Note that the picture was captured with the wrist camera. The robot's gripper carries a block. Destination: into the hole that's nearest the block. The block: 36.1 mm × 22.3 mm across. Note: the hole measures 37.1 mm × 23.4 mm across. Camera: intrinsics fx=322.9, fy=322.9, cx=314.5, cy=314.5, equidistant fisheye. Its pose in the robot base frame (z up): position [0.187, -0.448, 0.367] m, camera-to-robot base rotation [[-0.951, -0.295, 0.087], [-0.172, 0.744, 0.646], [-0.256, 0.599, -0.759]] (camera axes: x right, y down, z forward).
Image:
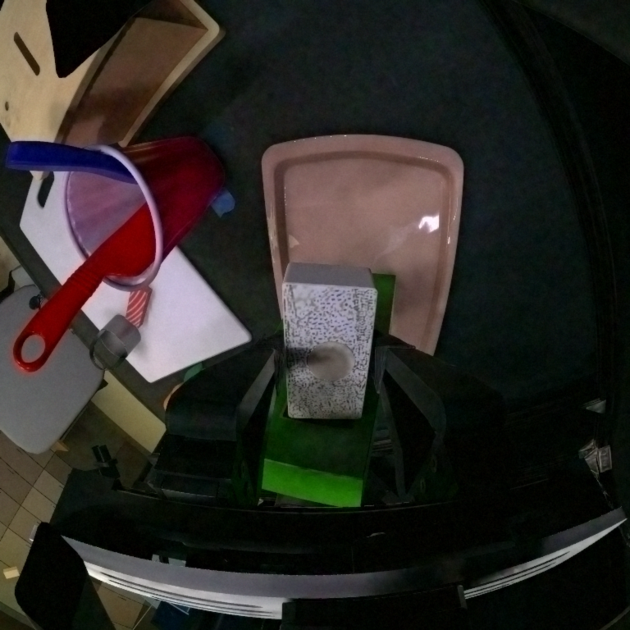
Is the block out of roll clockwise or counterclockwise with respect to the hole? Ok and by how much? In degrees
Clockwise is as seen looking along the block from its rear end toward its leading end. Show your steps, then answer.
Across its leading end, its midline runs from (290, 402) to (359, 404)
Matched to the hole, that would run from (292, 397) to (359, 410)
So it's rolled about 14° counterclockwise
Answer: 14 degrees counterclockwise
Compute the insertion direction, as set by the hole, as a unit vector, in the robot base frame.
[-0.26, 0.97, 0.00]
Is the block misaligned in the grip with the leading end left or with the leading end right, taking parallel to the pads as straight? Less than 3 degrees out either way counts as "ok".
ok
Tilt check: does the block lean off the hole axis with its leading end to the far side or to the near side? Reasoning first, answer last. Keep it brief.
Leading end at (324, 403)
50 mm back along its center line: (328, 321)
If it were straight, that would be at (317, 330)
The difference has a component of 8.5 px to the far side
At about 1.5 px/mm, that's 8.5 / 1.5 = 5.7 mm
Its rear end leans asin(5.7 / 50) = 7° that way, so its leading end points to the near side
Answer: near side
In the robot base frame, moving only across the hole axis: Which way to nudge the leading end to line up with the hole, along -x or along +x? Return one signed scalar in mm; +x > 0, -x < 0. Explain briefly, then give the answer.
Move right ≈ -1.7 mm, along [-0.91, -0.25, -0.32]
Move to the far side ≈ 0.7 mm, along [0.31, 0.08, -0.95]
x: -1.7 × -0.91 + 0.7 × 0.31 = 1.8 mm
Answer: +1.8
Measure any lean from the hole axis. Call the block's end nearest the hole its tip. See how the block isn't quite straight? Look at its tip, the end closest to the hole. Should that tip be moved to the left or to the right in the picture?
Right
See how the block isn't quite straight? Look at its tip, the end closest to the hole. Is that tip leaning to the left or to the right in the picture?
Left
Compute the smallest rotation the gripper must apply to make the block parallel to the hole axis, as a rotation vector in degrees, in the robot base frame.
[-8, -2, 3]
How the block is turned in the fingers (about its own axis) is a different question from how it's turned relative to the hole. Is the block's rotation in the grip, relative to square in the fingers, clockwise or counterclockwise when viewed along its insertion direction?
Clockwise
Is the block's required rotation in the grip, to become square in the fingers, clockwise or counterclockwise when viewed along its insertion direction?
Counterclockwise
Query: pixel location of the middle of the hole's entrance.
(321, 406)
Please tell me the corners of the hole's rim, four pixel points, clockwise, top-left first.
(295, 384), (360, 394), (352, 430), (281, 417)
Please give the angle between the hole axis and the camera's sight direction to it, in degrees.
37
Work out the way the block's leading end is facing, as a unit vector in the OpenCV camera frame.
[-0.01, 0.86, 0.50]
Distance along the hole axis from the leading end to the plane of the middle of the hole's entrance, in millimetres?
2.9 mm
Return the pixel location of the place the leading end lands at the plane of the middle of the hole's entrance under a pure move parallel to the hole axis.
(325, 407)
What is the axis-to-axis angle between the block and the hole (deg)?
9
